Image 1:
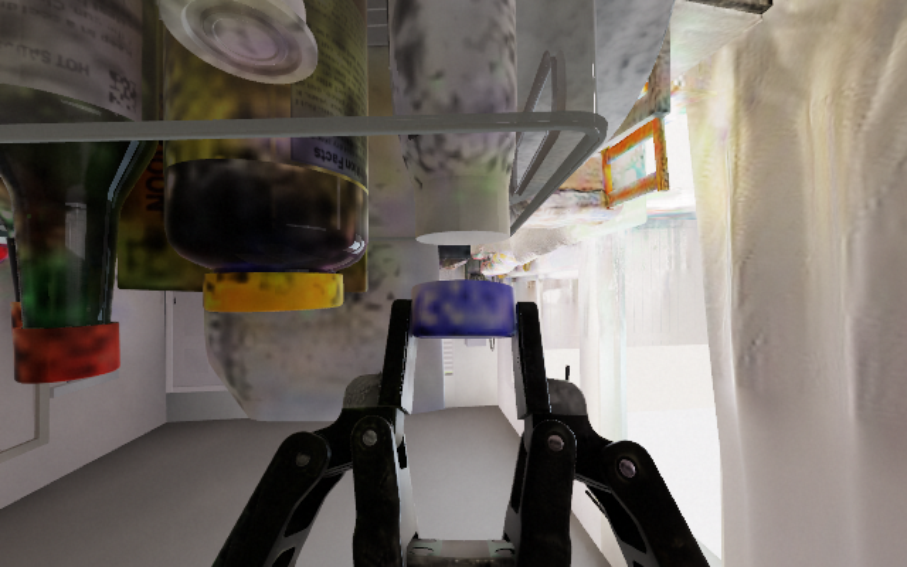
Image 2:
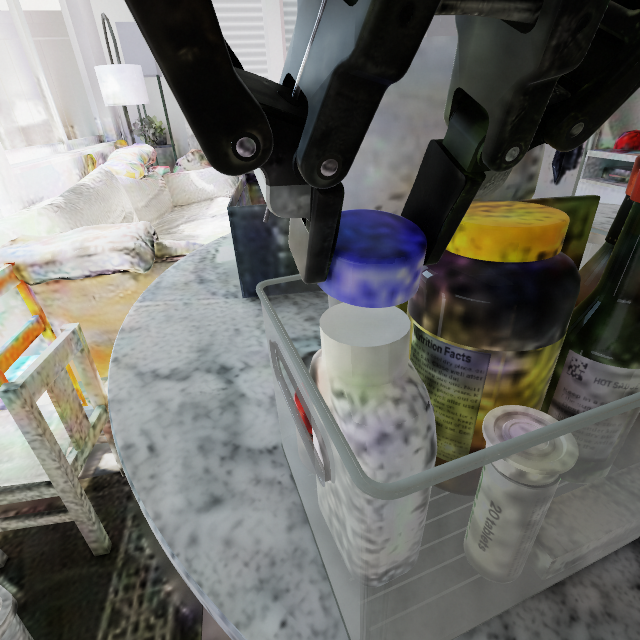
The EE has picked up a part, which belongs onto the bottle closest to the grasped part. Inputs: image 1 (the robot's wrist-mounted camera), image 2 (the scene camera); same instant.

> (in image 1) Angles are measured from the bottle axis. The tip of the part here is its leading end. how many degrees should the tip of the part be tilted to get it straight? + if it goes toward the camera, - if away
+10°
